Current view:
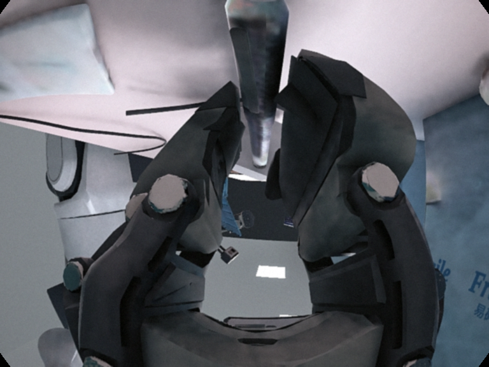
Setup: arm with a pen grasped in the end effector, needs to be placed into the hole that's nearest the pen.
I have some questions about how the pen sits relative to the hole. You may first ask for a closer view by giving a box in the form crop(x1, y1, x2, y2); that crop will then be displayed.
crop(220, 110, 320, 210)
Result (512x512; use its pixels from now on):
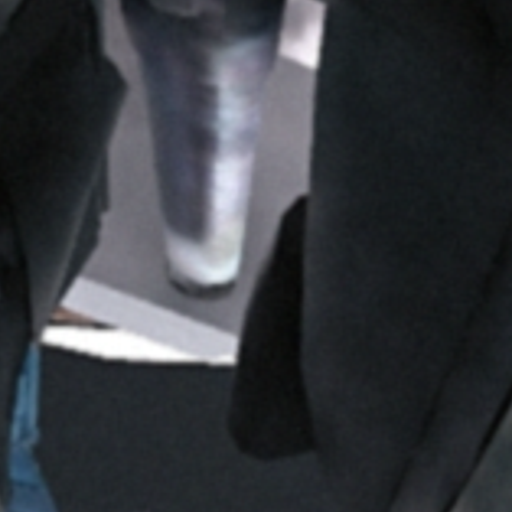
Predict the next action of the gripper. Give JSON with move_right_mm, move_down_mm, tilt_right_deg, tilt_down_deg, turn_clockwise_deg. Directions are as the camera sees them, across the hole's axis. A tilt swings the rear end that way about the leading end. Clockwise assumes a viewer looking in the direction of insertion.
{"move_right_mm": 0.0, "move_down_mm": -0.1, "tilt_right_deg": 12, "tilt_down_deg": 6, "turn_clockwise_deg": 0}
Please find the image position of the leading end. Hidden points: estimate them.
(202, 275)
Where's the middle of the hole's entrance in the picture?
(199, 276)
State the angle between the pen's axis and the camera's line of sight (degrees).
12.6°
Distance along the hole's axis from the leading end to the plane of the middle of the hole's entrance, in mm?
Hard to tell when looking along the axis: about 0 to 10 mm. A look from the side would help.
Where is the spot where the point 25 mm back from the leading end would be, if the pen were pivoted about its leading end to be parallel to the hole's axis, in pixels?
(241, 255)
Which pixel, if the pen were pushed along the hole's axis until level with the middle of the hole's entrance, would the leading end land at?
(199, 276)
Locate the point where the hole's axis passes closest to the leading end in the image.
(202, 274)
